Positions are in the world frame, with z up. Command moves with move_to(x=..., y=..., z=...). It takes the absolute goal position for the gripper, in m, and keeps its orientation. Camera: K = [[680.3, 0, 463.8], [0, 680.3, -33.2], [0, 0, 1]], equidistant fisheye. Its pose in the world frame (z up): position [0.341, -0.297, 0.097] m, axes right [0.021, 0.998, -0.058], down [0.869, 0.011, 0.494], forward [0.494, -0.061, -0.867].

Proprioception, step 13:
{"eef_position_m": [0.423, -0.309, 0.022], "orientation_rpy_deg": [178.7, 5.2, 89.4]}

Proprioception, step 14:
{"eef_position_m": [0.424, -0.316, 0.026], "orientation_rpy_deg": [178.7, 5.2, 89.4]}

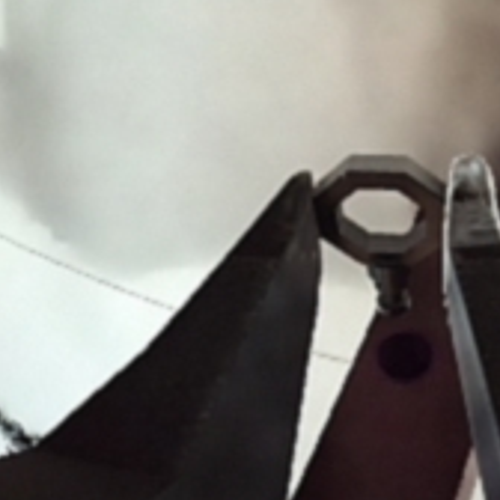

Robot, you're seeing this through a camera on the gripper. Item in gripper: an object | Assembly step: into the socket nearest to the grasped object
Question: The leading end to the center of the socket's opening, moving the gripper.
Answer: move_to(x=0.428, y=-0.314, z=0.033)

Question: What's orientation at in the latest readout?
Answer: [178.7, 5.2, 89.4]
